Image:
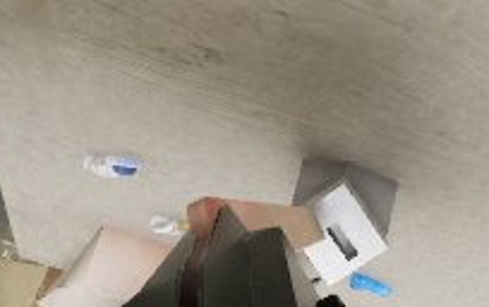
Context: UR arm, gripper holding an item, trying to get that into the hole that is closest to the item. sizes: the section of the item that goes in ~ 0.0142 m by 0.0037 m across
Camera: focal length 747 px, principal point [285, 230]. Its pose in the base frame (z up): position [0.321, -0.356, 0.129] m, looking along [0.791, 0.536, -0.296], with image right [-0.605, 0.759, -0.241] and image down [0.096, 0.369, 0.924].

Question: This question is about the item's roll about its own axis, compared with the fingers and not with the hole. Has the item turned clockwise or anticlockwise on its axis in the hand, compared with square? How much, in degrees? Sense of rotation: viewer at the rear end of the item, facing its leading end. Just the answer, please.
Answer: 2° clockwise
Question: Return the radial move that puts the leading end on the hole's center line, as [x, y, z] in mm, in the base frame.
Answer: [-5.5, 11.1, 4.0]
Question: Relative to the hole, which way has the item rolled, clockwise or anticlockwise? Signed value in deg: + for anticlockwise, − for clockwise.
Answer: -7
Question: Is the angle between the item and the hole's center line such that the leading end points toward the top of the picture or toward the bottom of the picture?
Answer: down
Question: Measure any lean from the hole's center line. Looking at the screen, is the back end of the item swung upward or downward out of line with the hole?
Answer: upward
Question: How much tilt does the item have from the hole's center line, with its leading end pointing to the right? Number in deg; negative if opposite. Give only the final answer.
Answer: 2
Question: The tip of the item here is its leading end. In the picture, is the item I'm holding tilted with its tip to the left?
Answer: No
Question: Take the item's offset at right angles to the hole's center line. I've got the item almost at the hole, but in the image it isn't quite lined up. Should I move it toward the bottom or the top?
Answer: bottom
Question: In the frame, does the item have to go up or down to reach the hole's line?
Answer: It has to go down in the frame.
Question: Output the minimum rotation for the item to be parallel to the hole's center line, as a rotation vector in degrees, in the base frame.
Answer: [-7, 6, -4]
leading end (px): [315, 224]
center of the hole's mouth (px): [342, 242]
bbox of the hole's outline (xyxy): [325, 221, 359, 262]
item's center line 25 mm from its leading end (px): [309, 225]
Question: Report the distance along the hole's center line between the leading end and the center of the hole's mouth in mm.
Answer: Can't tell exactly from nearly end-on: probably 0 to 25 mm. A look from the side would settle it.
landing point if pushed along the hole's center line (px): [315, 224]
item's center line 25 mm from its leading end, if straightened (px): [311, 237]
